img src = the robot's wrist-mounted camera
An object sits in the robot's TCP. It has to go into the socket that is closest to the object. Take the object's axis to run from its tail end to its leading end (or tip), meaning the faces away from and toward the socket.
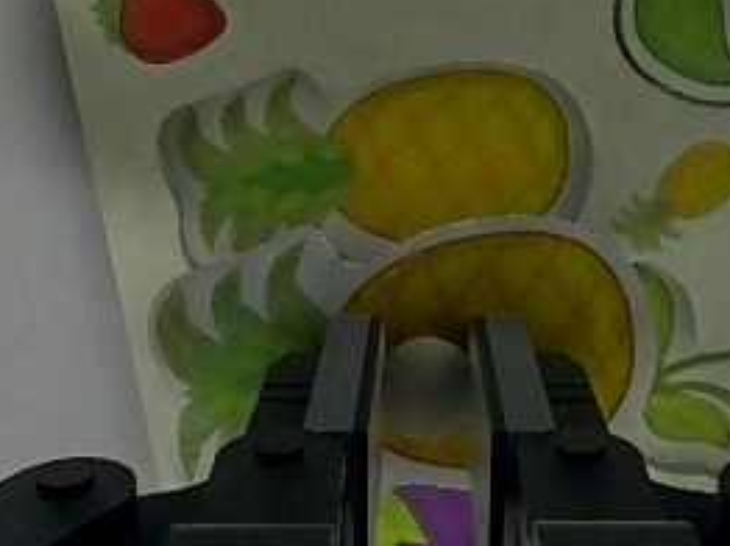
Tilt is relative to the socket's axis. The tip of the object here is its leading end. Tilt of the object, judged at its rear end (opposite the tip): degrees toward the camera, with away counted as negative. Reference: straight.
23.1°
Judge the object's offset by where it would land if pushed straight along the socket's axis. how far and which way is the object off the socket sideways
4.1 mm right
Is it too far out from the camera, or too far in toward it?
Too far out from the camera, 9.8 mm.
